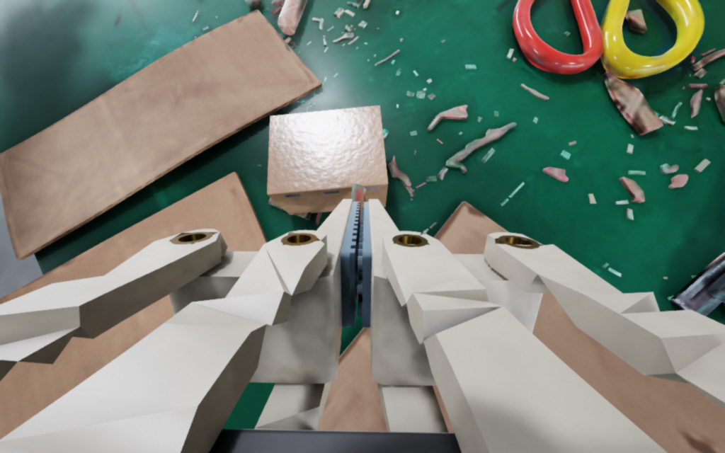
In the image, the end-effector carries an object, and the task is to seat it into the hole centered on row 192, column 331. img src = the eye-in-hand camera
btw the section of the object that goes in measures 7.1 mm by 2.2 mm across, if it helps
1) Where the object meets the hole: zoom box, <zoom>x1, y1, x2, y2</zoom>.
<zoom>290, 80, 430, 220</zoom>
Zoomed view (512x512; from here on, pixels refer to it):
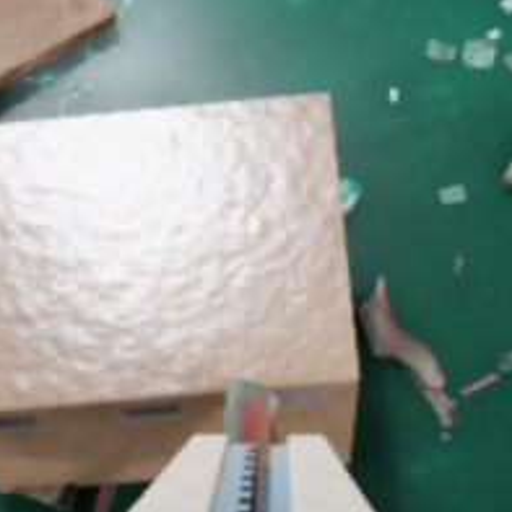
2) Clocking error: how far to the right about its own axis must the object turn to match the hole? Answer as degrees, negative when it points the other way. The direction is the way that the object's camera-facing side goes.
-4
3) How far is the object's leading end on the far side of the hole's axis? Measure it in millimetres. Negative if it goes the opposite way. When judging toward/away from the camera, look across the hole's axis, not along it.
-11
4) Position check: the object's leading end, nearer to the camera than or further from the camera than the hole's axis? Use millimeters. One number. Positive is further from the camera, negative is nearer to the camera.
-11
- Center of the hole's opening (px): (151, 410)
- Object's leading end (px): (248, 381)
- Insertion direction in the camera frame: [-0.07, -0.96, 0.27]
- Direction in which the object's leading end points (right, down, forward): [-0.05, -0.97, 0.24]
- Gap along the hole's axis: 1 mm
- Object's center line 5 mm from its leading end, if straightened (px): (250, 416)
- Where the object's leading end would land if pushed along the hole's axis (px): (247, 370)
